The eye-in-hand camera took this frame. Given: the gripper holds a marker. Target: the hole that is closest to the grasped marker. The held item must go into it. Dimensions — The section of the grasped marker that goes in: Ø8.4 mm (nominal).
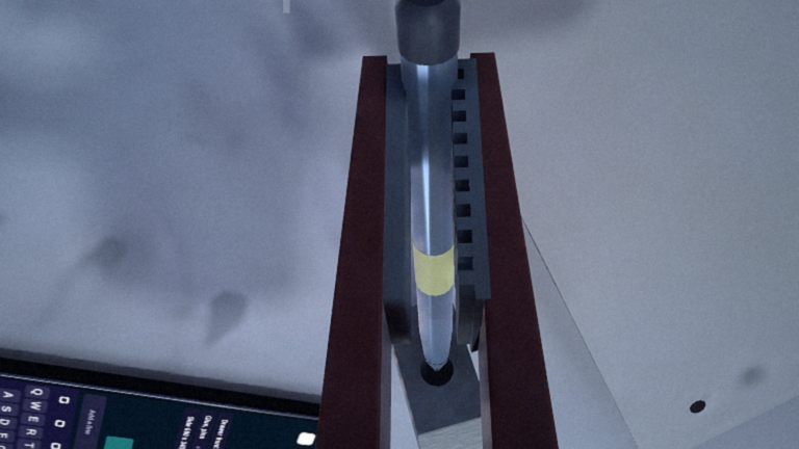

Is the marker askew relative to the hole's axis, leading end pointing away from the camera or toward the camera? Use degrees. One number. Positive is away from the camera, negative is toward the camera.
-5.6

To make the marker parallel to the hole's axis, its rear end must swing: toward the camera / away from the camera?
Toward

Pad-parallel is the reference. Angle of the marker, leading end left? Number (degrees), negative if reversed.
0.0

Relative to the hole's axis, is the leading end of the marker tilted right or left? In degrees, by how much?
0.9° left

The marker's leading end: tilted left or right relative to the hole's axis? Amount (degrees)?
0.9° left

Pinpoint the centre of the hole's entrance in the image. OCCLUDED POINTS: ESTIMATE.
[436, 369]

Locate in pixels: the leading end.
[436, 367]

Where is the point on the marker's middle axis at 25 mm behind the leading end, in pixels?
[435, 329]

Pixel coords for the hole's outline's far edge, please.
[435, 353]

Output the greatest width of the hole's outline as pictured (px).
34

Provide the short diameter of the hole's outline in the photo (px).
32

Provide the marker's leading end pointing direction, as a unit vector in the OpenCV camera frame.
[0.05, 0.56, 0.82]

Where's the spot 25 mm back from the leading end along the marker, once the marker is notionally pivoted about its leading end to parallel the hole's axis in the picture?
[434, 338]

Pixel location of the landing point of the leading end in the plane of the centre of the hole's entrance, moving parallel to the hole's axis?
[437, 370]
